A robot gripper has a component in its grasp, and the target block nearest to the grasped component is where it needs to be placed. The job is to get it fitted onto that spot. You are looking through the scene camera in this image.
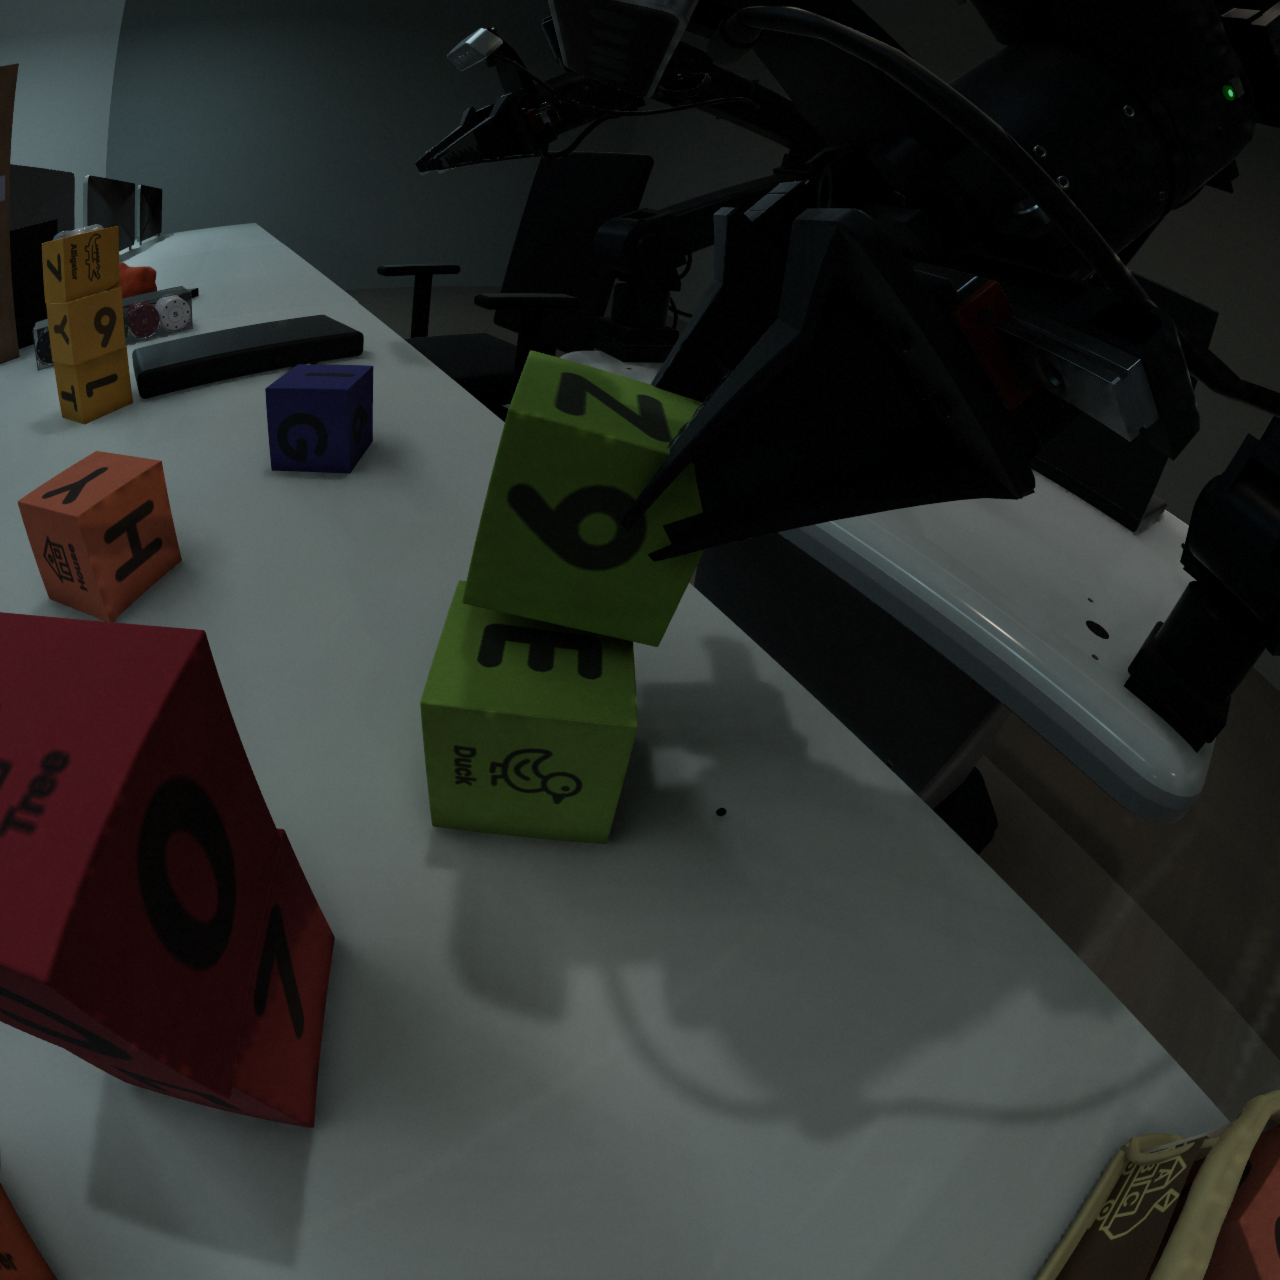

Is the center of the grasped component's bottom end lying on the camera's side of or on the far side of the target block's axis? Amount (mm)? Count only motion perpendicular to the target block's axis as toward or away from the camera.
22.5 mm to the far side

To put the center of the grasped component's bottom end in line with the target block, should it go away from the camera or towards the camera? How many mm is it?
22.5 mm towards

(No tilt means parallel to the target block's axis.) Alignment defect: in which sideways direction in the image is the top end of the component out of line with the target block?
Right

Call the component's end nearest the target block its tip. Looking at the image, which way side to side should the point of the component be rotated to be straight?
Right

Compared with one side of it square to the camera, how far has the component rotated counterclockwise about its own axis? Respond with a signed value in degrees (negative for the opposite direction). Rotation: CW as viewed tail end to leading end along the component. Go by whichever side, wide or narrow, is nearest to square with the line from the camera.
9

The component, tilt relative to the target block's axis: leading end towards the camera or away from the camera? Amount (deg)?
1 degree away

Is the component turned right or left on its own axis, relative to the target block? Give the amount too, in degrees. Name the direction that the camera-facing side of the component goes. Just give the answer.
2 degrees right

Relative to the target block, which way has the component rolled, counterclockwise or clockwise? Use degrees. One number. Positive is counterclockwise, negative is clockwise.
2

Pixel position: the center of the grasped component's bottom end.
(564, 569)

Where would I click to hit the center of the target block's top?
(537, 644)

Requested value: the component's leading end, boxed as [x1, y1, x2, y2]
[461, 505, 658, 648]

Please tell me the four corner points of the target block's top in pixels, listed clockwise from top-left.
(458, 578), (632, 600), (638, 727), (417, 701)

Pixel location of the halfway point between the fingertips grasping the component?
(630, 501)

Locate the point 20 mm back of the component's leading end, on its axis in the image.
(585, 506)

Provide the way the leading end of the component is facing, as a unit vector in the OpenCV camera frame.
[-0.33, 0.74, 0.59]

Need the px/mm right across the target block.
4.0

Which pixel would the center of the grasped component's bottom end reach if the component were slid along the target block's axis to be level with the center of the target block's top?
(561, 595)
